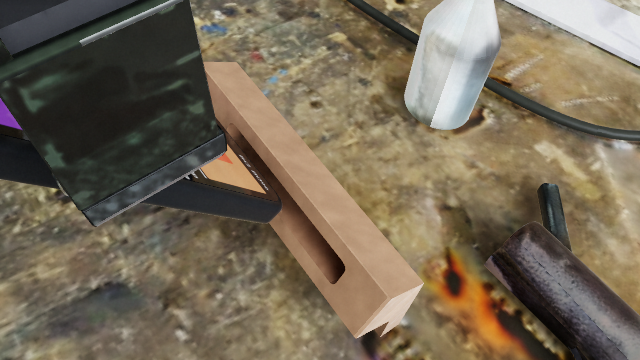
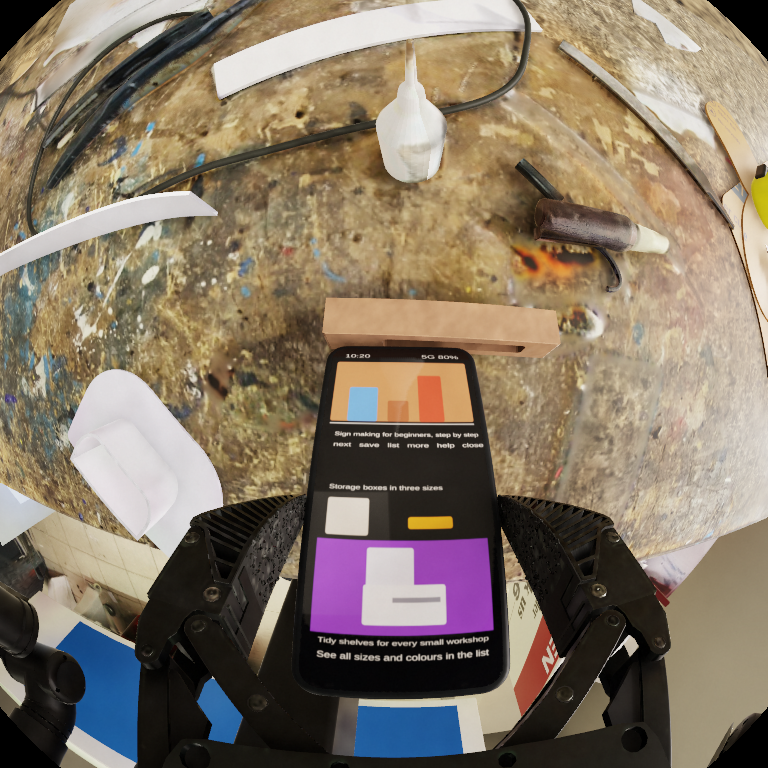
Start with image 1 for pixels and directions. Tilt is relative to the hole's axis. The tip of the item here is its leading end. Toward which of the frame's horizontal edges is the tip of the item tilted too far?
Toward the bottom edge
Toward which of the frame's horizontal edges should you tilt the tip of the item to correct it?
Toward the top edge
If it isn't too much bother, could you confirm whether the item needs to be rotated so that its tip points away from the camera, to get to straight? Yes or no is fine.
No
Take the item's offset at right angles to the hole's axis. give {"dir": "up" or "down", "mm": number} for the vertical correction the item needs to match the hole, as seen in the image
{"dir": "down", "mm": 23.0}
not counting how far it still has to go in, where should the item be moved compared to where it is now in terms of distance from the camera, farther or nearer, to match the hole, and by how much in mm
nearer, 21.5 mm
